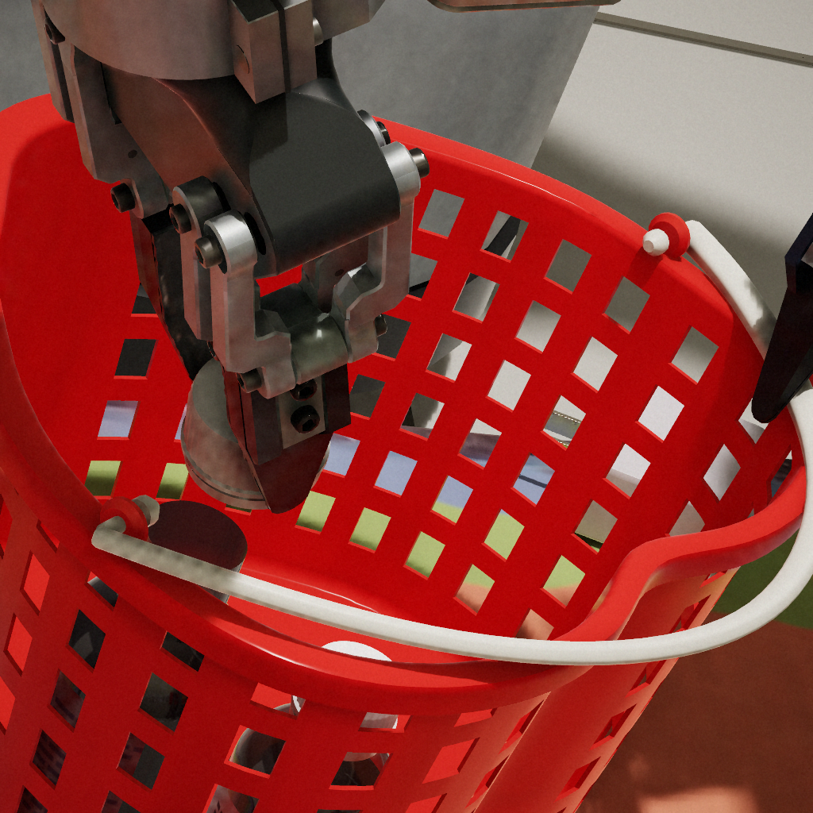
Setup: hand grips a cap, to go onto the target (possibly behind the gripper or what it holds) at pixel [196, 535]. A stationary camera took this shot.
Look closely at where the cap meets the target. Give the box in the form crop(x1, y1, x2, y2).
crop(100, 350, 360, 610)
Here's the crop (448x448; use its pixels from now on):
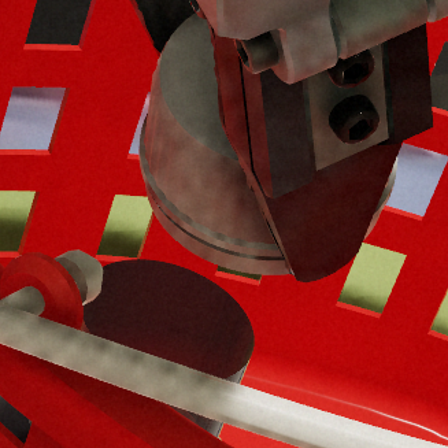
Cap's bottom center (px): (264, 184)
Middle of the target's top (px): (166, 320)
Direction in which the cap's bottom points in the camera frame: [-0.12, 0.67, 0.74]
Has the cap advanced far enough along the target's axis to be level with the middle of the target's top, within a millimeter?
No
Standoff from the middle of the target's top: 18.7 mm
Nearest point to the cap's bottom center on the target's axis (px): (212, 202)
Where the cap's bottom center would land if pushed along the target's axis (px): (218, 301)
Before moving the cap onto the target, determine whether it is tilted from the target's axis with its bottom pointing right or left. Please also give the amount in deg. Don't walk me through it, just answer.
Right, 9°
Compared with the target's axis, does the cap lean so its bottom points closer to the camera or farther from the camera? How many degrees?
Farther, 13°
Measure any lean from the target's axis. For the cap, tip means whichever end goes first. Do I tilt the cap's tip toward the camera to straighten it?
Yes.
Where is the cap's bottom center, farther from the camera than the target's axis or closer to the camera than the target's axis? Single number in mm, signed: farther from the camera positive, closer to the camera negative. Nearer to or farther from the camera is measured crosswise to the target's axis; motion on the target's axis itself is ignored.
7.0
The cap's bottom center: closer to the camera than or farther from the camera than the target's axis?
Farther
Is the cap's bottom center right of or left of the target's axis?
Right
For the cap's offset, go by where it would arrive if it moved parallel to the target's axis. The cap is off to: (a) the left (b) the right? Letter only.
b
